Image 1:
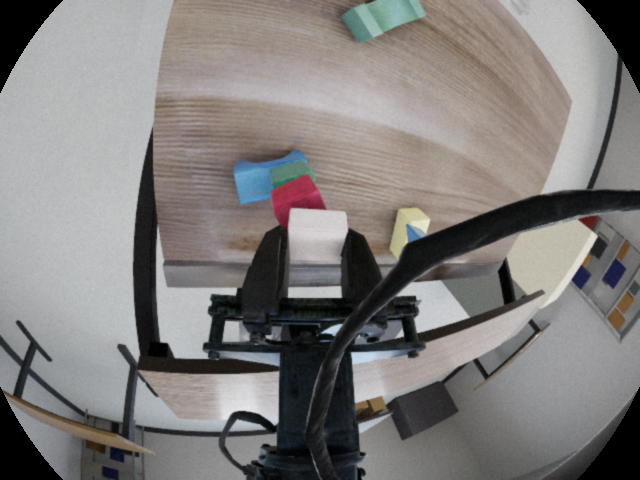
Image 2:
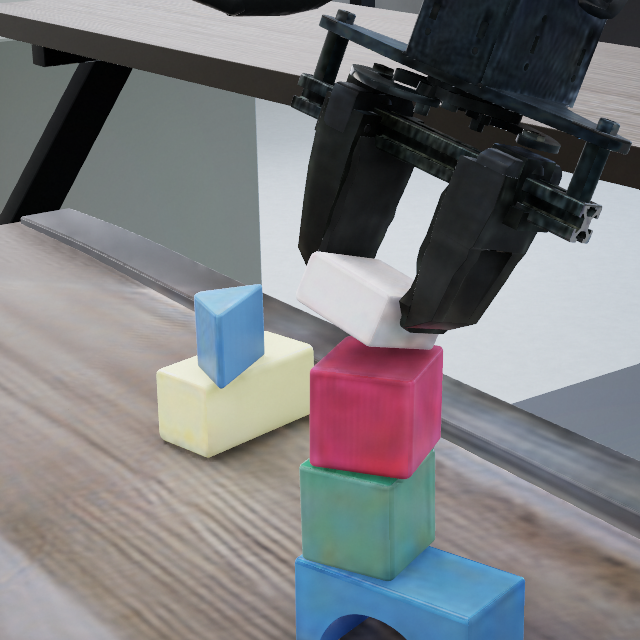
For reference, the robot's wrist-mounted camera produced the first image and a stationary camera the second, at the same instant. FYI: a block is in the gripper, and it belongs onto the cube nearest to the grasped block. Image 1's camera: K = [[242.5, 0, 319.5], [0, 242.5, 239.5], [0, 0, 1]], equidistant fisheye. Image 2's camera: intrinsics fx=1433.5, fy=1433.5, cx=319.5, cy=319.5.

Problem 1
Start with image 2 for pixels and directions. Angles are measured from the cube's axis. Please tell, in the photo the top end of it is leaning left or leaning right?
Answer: right
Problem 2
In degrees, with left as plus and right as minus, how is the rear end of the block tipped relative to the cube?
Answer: -22°
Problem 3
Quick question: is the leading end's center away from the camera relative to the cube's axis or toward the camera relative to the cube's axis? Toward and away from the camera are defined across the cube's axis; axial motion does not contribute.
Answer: away
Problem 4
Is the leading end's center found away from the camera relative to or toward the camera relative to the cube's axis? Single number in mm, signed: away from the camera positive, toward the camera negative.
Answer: 2.9
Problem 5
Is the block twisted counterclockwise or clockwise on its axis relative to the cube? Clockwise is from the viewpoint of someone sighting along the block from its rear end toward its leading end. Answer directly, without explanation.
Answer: clockwise
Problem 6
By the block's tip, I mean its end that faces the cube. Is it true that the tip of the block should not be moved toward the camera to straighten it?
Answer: Yes
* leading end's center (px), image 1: (316, 226)
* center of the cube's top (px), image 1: (305, 220)
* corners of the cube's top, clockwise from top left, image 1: (272, 211), (318, 189), (334, 228), (293, 248)
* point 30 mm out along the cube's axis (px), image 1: (317, 250)
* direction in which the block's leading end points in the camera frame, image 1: [0.00, -0.80, 0.60]
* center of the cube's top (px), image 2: (377, 356)
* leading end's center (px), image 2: (362, 325)
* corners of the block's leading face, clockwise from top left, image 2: (292, 298), (357, 304), (432, 351), (368, 348)
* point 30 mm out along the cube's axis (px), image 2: (376, 252)
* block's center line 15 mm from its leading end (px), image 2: (383, 276)
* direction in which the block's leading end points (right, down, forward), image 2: [-0.36, 0.90, 0.25]
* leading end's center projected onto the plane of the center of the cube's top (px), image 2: (363, 352)
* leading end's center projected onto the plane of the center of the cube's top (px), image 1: (312, 219)
